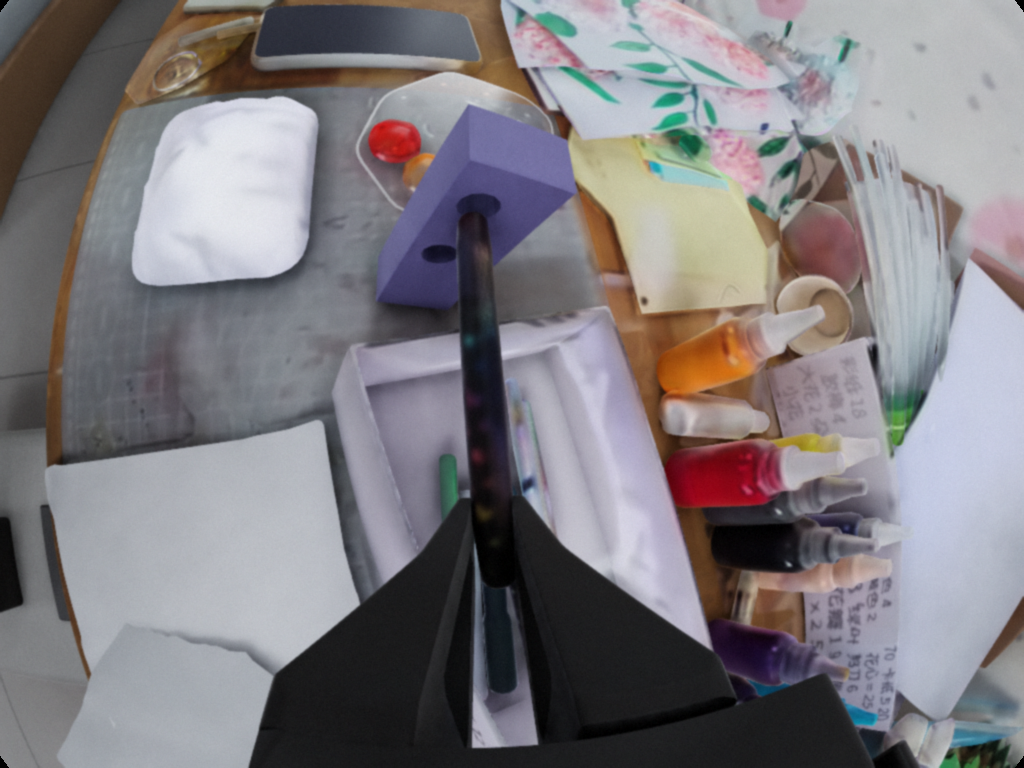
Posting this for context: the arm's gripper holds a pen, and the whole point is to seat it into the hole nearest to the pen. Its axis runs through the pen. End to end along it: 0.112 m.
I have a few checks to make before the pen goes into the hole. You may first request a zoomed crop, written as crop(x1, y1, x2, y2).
crop(400, 160, 570, 330)
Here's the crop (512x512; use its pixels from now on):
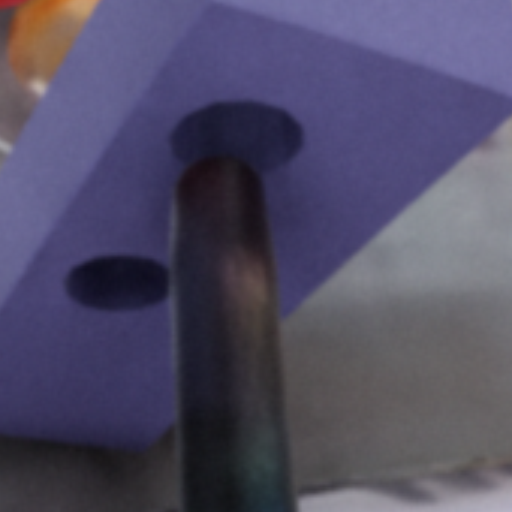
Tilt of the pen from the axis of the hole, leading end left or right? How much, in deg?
1° left
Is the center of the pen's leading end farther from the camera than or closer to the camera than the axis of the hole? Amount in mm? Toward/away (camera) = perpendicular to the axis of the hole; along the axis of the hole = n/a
4 mm farther
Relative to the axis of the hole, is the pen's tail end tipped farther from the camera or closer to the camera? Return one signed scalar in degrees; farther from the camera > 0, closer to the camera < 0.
0
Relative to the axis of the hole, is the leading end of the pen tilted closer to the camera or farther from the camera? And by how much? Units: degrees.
0°
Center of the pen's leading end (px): (217, 169)
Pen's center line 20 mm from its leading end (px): (226, 330)
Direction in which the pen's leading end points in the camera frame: [-0.09, -0.97, 0.22]
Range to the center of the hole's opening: 14.0 cm
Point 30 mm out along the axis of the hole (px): (247, 396)
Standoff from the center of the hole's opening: 0 mm
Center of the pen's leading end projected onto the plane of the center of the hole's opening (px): (217, 165)
